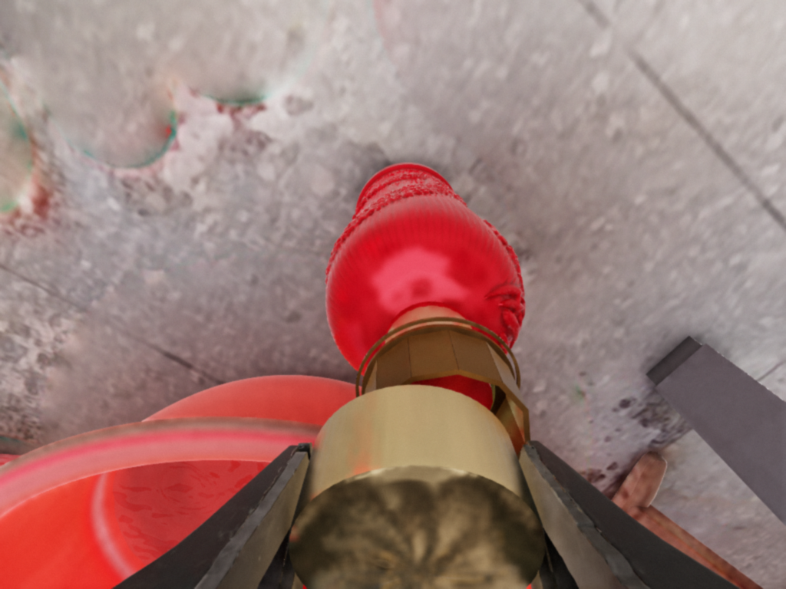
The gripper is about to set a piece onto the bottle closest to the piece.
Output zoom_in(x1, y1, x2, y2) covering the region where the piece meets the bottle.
zoom_in(150, 139, 600, 589)
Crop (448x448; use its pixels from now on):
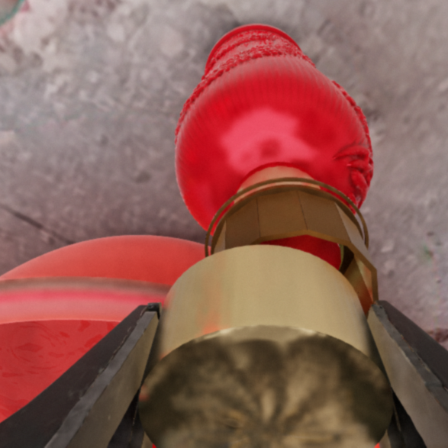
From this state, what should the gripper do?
Move the piece 9 mm right and 1 mm to the near side. Then slide it straight on.
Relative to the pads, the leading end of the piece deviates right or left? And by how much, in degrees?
Left, 1 degree
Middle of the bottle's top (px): [295, 299]
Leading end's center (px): [261, 323]
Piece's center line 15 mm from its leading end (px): [263, 382]
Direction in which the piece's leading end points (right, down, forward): [0.01, -0.42, 0.91]
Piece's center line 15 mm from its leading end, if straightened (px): [265, 382]
